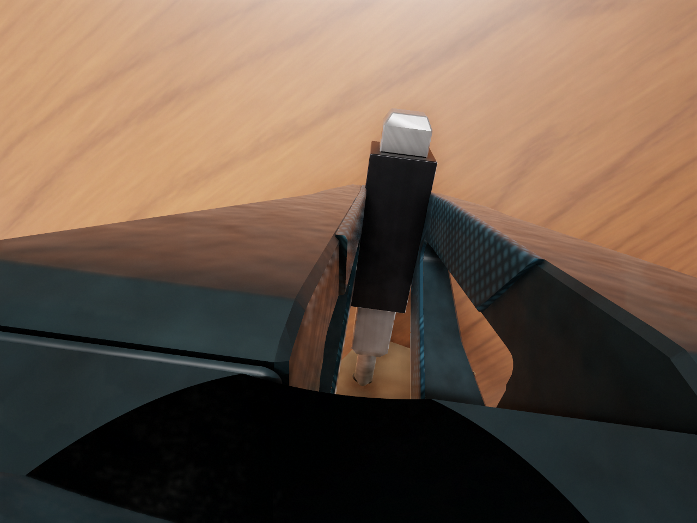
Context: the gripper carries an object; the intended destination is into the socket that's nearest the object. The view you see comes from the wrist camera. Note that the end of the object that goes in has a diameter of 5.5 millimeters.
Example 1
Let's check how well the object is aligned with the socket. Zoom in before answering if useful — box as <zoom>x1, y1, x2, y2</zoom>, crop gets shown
<zoom>300, 280, 440, 420</zoom>
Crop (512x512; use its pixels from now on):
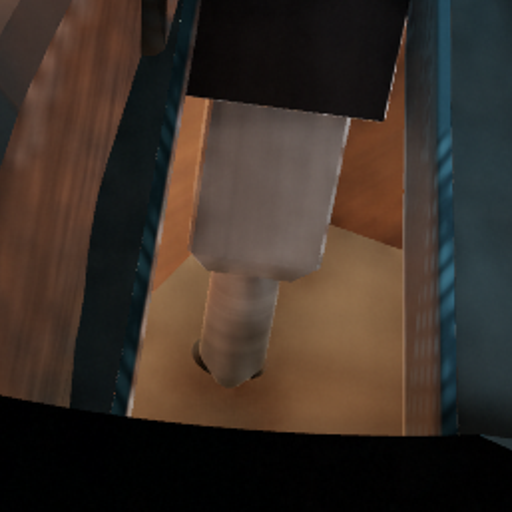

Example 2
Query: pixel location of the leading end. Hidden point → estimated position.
(228, 379)

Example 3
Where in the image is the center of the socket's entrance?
(230, 356)

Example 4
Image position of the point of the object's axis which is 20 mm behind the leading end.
(260, 187)

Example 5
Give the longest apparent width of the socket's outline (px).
79 px

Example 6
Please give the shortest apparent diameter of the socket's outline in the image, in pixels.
45 px

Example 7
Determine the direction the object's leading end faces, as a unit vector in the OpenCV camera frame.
[-0.11, 0.88, 0.47]

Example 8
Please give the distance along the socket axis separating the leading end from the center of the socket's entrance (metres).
0.0021 m

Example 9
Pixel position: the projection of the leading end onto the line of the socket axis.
(233, 335)

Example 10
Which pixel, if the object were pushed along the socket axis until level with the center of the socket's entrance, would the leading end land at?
(224, 400)

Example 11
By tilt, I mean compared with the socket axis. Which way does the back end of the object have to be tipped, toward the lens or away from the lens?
Away from the lens

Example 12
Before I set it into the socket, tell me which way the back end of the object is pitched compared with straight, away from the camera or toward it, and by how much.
Toward the camera by 9.7°

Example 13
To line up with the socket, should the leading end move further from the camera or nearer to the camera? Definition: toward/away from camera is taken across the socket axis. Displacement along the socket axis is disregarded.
further

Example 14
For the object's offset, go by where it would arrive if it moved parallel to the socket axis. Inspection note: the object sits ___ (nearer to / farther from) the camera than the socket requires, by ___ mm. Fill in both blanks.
Nearer to, 6.4 mm

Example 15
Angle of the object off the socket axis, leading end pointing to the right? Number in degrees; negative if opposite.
0.5

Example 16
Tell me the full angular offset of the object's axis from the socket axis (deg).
9.7 degrees
